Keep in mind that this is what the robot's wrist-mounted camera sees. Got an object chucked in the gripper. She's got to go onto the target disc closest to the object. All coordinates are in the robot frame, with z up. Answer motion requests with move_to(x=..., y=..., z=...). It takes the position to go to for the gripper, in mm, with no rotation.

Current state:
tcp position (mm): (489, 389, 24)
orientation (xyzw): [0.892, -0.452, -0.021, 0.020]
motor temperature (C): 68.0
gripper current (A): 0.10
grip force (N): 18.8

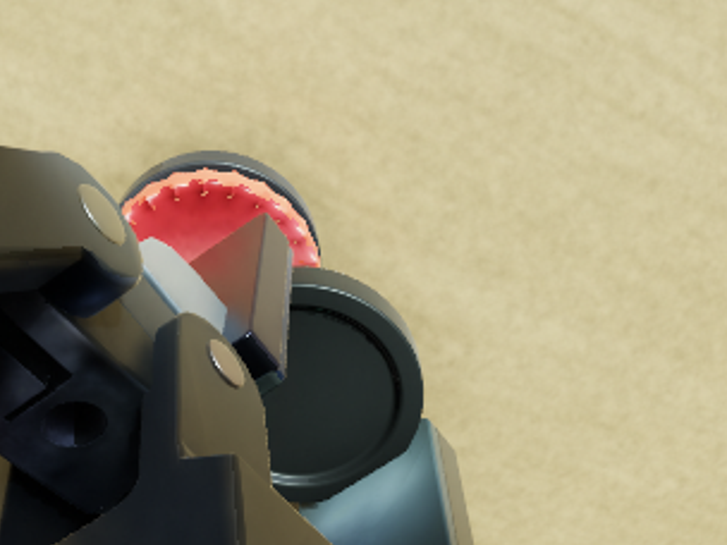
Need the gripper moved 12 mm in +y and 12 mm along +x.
move_to(x=501, y=401, z=24)
